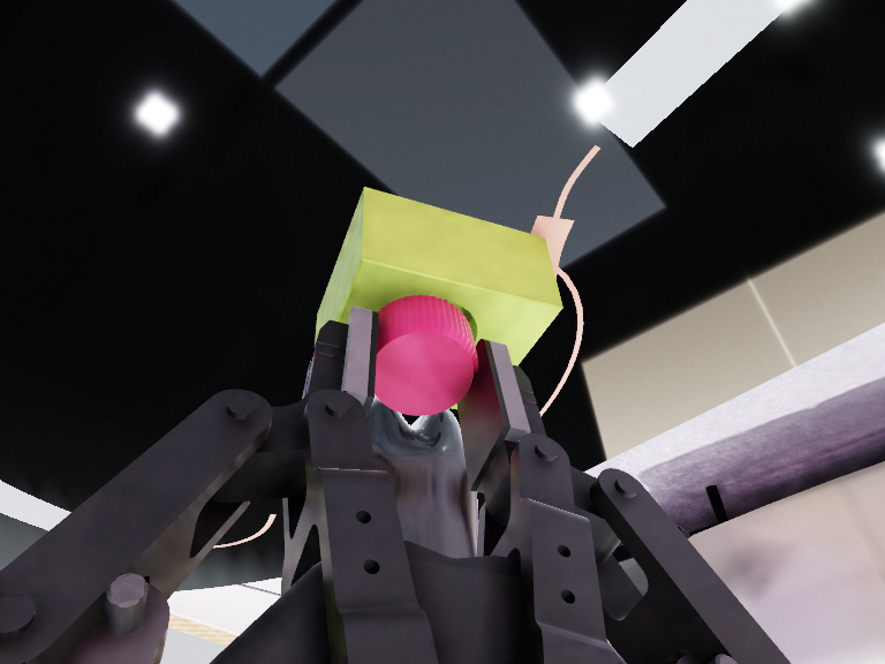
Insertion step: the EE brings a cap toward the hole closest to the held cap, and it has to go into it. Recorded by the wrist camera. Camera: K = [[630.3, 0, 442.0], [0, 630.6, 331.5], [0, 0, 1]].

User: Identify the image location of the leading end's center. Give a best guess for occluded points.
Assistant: (418, 341)
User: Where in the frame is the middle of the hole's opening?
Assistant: (423, 334)
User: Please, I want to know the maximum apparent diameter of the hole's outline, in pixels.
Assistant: 108 px
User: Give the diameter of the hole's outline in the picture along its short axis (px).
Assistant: 70 px
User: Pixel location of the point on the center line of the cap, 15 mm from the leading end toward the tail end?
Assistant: (421, 373)
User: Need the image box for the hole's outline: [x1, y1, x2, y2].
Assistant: [369, 297, 477, 367]
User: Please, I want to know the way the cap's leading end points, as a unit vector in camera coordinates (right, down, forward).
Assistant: [-0.09, -0.54, 0.84]
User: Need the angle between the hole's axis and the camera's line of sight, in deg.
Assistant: 50°
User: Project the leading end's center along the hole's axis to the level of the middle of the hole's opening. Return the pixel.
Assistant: (417, 324)
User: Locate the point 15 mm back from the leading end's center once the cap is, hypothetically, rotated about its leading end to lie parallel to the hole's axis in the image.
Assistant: (420, 385)
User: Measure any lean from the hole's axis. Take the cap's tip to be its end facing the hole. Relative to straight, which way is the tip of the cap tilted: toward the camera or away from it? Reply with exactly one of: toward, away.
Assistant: away
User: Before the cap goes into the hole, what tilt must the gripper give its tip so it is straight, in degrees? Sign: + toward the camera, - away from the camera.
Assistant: +17°
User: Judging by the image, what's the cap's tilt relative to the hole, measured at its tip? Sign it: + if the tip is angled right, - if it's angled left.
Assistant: -2°
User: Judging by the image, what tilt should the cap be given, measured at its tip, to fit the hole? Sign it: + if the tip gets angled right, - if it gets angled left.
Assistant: 2°
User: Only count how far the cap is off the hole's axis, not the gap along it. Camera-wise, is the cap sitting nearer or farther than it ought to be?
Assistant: nearer
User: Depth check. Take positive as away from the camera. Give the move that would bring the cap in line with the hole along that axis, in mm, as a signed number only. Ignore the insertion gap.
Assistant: +5
